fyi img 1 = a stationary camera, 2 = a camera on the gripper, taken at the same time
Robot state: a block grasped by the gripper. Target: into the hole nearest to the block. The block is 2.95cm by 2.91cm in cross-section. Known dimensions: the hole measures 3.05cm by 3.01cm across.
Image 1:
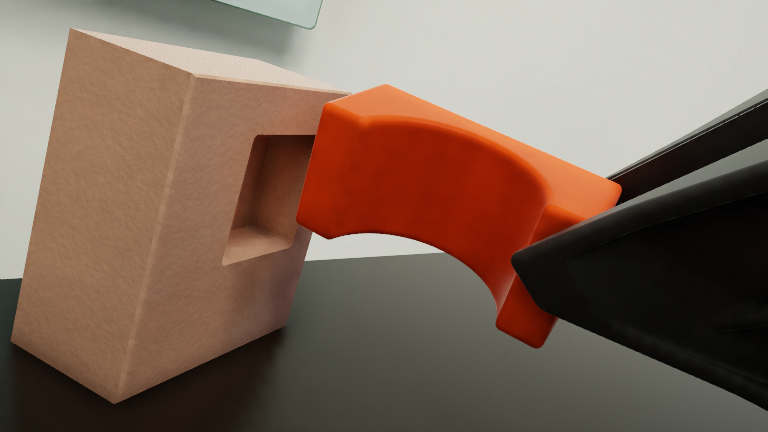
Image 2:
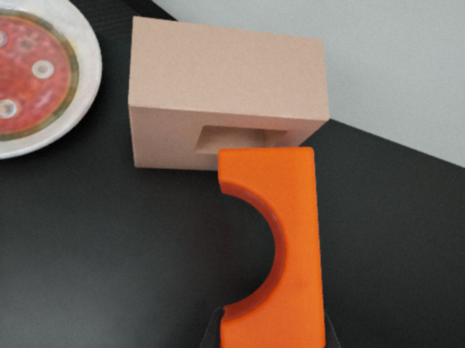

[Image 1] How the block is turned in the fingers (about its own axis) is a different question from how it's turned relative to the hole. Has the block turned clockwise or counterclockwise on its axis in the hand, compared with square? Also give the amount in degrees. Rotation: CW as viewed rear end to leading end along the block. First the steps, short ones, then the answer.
Across its leading end, its midline runs from (325, 204) to (355, 90)
Square in the fingers, that would run from (328, 202) to (352, 91)
So it's rolled about 5° clockwise
So: clockwise, 5 degrees

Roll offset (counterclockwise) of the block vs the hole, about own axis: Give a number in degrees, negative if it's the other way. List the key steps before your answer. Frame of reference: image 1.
Across its leading end, its midline runs from (325, 204) to (355, 90)
Matched to the hole, that would run from (318, 207) to (362, 89)
So it's rolled about 12° counterclockwise
So: 12

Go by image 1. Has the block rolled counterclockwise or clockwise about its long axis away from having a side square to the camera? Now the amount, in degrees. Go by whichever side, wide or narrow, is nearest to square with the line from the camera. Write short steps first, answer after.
Across its leading end, its midline runs from (325, 204) to (355, 90)
Square to the camera, that would run from (312, 207) to (367, 91)
So it's rolled about 25° counterclockwise
So: counterclockwise, 25 degrees

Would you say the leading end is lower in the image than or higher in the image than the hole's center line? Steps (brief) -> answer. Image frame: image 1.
Leading end at (339, 149), hole at (275, 196)
Gap along the axis ≈ 10.3 mm
Pushed straight in, it lands at (302, 135)
Its miss has a component of 67.0 px toward the top of the picture
Scale that way ≈ 4.25 px/mm
Offset = 67.0 / 4.25 = 15.8 mm
So: higher

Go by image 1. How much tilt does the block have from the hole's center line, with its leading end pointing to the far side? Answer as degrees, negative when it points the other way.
-2

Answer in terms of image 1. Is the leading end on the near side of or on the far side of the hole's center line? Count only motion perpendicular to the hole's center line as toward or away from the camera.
far side

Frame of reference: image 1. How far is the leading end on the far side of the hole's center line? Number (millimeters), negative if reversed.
1.4
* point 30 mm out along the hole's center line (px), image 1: (386, 244)
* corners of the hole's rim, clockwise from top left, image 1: (255, 134), (323, 134), (291, 247), (220, 266)
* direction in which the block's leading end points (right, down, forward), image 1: [-0.85, -0.43, 0.30]
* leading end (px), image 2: (262, 157)
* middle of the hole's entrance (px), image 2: (237, 142)
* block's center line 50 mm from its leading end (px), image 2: (267, 311)
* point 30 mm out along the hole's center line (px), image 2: (238, 221)
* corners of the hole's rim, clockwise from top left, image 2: (203, 124), (289, 130), (263, 156), (193, 152)
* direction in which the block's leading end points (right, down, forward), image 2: [-0.02, -0.98, 0.18]
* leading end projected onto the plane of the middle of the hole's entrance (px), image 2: (261, 129)
